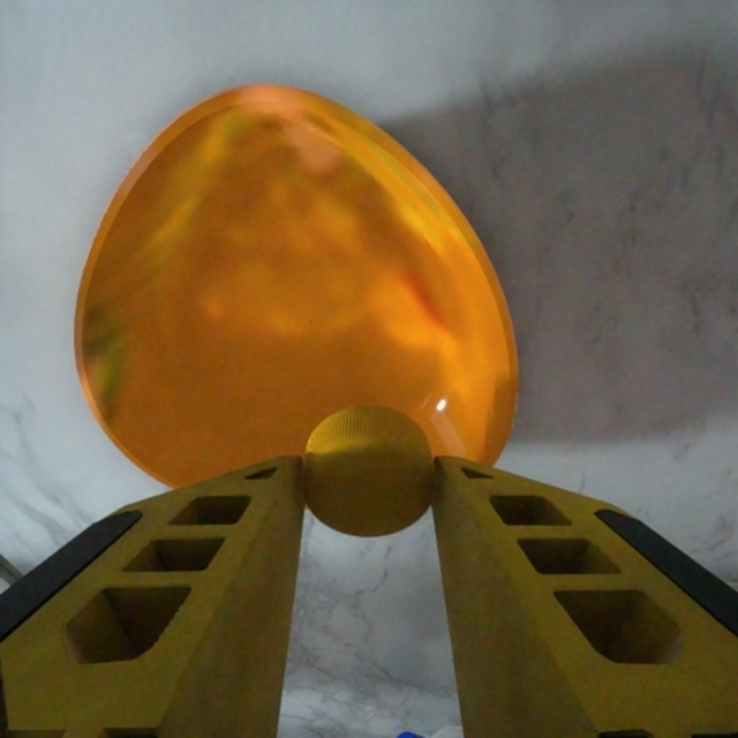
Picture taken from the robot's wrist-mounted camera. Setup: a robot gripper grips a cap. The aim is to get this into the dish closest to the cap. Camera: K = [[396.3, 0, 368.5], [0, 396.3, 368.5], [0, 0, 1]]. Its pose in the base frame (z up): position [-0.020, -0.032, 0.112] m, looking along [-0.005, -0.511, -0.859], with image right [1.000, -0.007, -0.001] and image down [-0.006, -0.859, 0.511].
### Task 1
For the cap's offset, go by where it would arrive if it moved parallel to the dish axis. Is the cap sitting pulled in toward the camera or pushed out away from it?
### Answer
Pushed out away from the camera, 14.7 mm.
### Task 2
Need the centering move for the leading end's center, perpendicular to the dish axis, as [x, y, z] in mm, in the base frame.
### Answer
[-14.7, 16.8, 0.0]
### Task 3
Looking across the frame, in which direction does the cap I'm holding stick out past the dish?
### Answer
To the right.
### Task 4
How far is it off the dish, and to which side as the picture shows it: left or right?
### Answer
16.9 mm to the right
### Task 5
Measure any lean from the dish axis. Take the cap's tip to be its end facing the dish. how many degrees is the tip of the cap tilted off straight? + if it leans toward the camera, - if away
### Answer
-3°
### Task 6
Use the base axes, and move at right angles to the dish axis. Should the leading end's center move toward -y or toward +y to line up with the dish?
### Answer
+y
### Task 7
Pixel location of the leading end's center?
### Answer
[368, 457]
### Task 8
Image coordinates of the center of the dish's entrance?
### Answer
[307, 378]
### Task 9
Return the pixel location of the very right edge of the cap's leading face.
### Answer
[429, 463]
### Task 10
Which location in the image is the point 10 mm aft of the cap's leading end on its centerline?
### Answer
[369, 487]
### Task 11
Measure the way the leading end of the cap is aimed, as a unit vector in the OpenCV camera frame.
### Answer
[-0.01, -0.46, 0.89]
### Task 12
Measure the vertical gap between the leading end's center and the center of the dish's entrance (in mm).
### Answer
9.3 mm
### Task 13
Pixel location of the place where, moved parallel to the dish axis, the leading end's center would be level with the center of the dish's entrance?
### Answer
[368, 432]
